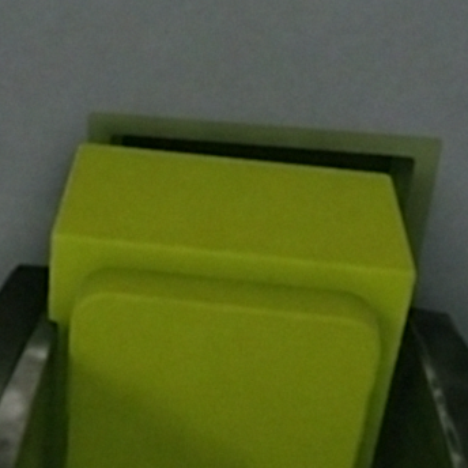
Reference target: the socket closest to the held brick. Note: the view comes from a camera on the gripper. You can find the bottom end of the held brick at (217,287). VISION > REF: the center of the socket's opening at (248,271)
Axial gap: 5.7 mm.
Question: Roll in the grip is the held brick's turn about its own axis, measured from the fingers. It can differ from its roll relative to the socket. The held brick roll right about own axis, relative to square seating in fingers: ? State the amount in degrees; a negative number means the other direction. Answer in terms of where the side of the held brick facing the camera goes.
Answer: 1
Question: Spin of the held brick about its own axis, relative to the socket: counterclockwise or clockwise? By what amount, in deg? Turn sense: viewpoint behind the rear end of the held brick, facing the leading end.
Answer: Clockwise, 2°
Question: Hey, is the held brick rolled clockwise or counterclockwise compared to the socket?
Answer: Clockwise
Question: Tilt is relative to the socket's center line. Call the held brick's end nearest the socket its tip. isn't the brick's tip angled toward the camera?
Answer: no
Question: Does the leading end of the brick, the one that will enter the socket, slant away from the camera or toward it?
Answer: away
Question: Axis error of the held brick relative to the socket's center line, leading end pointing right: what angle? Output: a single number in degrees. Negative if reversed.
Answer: -1
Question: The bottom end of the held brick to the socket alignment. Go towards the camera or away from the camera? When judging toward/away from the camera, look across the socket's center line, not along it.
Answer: Away
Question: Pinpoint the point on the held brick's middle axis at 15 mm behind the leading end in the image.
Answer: (214,371)
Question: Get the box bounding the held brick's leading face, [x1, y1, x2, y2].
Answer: [66, 141, 391, 417]
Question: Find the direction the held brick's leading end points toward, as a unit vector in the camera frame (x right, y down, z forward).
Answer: [0.09, -0.47, 0.88]
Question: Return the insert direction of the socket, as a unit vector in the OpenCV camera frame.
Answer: [0.10, -0.50, 0.86]
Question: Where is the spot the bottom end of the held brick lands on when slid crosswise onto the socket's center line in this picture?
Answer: (247,301)
